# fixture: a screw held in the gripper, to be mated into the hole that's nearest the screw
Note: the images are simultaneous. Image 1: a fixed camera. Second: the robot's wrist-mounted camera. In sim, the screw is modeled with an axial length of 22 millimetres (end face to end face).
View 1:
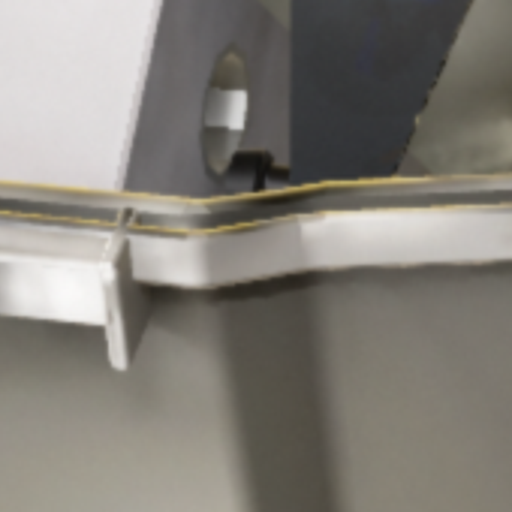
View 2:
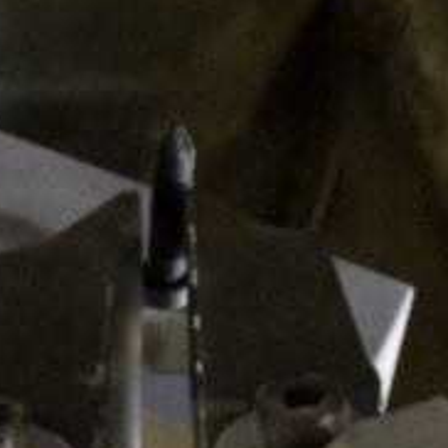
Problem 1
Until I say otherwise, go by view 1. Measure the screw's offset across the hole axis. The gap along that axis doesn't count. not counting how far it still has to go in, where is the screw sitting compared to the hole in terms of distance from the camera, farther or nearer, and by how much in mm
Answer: farther, 1.6 mm
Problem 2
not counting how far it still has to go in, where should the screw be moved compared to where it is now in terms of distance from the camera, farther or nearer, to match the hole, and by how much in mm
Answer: nearer, 1.6 mm
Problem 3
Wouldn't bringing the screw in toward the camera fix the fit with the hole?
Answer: Yes
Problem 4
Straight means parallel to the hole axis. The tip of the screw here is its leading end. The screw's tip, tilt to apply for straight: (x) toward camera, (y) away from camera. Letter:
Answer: y
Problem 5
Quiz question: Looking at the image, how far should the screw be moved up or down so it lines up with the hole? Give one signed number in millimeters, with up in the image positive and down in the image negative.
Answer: +6.5 mm
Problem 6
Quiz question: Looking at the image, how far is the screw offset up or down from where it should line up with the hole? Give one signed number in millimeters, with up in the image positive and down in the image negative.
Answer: -6.5 mm
